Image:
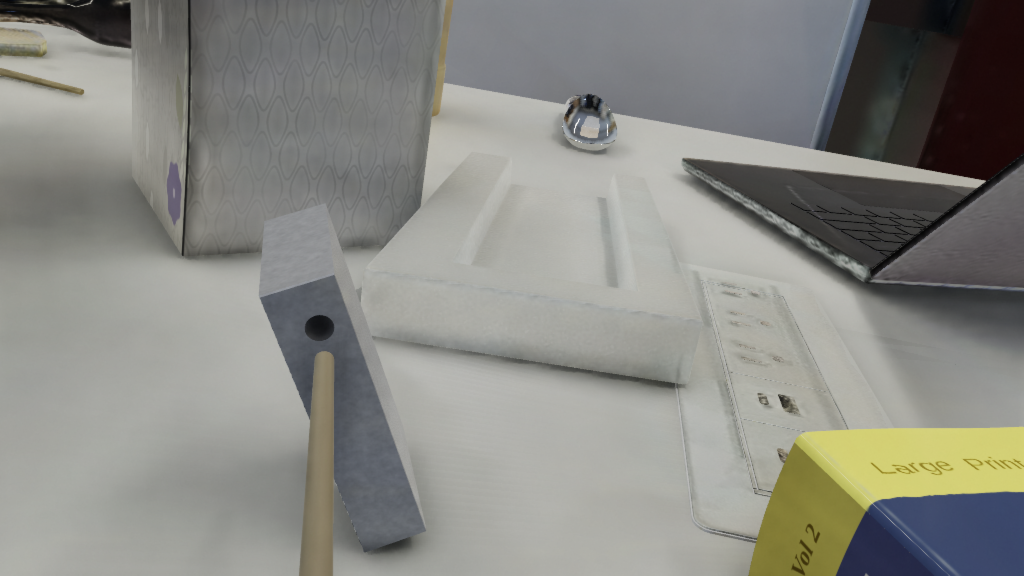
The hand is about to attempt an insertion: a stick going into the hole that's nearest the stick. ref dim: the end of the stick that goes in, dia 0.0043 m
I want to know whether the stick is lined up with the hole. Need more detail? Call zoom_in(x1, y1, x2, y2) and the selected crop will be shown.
zoom_in(210, 290, 370, 450)
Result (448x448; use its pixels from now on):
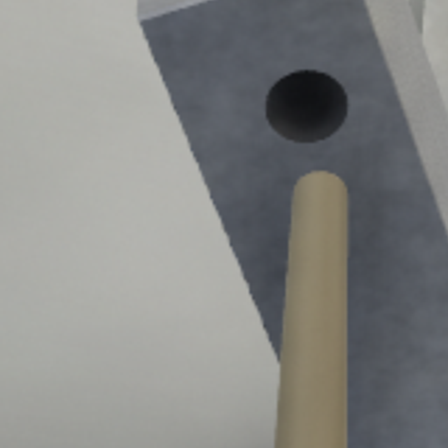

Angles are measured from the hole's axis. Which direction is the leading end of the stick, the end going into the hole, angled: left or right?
right

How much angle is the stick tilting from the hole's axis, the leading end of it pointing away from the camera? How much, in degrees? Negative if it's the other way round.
-7

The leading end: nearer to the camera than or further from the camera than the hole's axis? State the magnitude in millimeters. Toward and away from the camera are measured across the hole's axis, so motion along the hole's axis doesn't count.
1.6 mm further

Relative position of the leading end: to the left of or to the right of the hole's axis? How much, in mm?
0.5 mm right
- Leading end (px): (320, 191)
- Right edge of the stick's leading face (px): (347, 190)
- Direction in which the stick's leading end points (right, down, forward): [-0.17, -0.51, 0.85]
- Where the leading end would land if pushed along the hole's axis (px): (315, 125)
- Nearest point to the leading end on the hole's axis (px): (311, 172)
